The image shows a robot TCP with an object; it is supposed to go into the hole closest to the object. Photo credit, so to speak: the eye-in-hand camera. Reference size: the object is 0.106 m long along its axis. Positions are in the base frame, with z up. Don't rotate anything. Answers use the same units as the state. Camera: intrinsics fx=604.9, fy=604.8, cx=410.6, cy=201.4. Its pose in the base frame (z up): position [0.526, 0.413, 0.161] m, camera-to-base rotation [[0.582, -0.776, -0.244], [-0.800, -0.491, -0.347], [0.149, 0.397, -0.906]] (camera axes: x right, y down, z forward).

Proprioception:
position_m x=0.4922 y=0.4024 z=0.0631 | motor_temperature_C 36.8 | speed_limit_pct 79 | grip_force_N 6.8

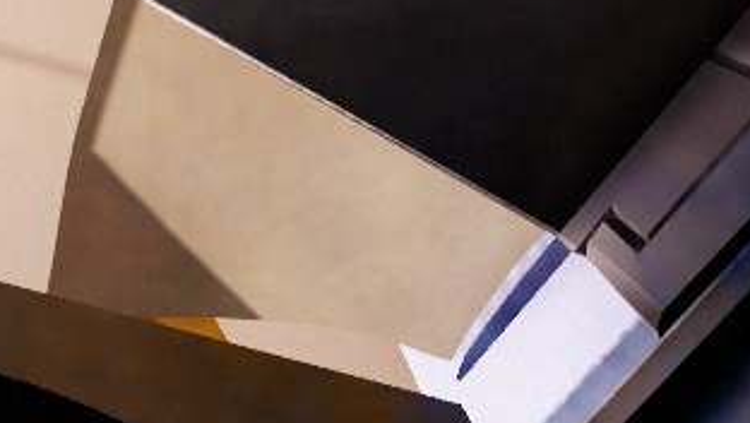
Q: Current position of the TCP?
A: x=0.4922 y=0.4024 z=0.0631
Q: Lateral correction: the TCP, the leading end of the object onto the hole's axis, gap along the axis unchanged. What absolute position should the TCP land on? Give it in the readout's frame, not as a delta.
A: x=0.4908 y=0.4016 z=0.0663
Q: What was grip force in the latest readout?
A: 6.8 N
